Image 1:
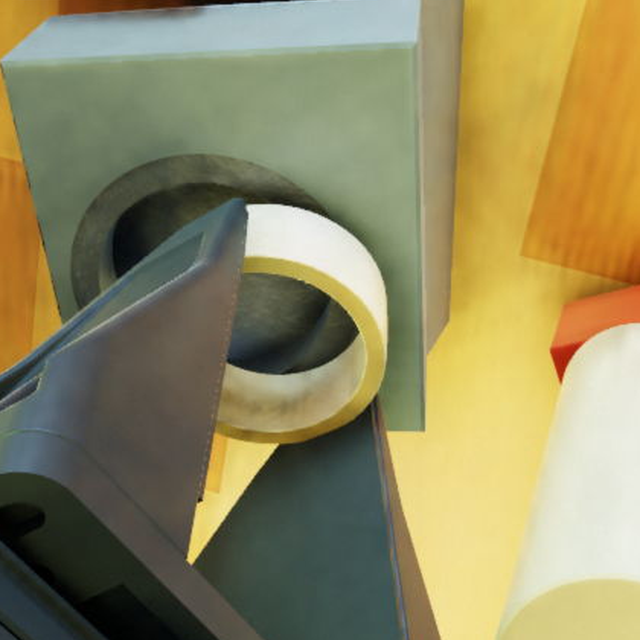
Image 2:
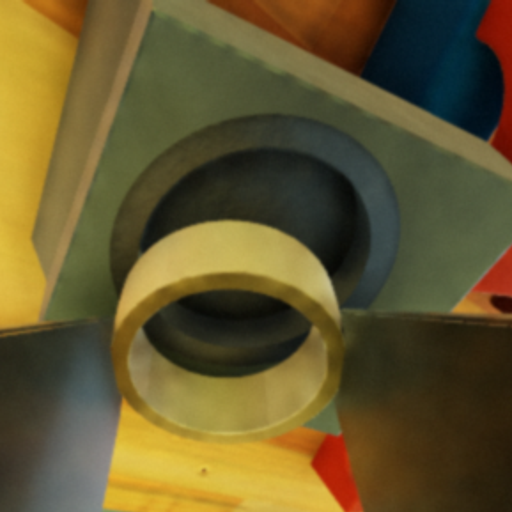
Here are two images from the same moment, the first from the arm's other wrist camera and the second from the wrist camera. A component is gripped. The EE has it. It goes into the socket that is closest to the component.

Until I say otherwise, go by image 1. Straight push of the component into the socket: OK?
Not yet. Swing the component's tail end 4° to the left and 4° nearer to the camera, pivoting on its leading end. Move the component 10.3 mm to the left and 3.4 mm further from the camera. Then guide it straight in.

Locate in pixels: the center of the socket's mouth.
(213, 290)

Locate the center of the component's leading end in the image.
(271, 301)

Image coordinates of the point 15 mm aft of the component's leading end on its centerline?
(263, 356)

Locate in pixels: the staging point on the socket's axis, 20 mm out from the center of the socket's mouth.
(189, 353)

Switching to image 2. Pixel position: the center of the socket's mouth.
(254, 260)

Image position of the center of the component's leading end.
(226, 314)

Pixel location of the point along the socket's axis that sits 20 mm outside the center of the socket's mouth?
(273, 331)

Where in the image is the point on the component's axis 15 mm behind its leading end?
(226, 369)

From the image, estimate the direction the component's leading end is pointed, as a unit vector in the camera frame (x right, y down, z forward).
[0.05, -0.67, 0.74]

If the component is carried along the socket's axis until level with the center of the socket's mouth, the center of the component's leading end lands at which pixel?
(224, 305)

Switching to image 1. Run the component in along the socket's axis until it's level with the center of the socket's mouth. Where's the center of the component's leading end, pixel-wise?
(274, 293)
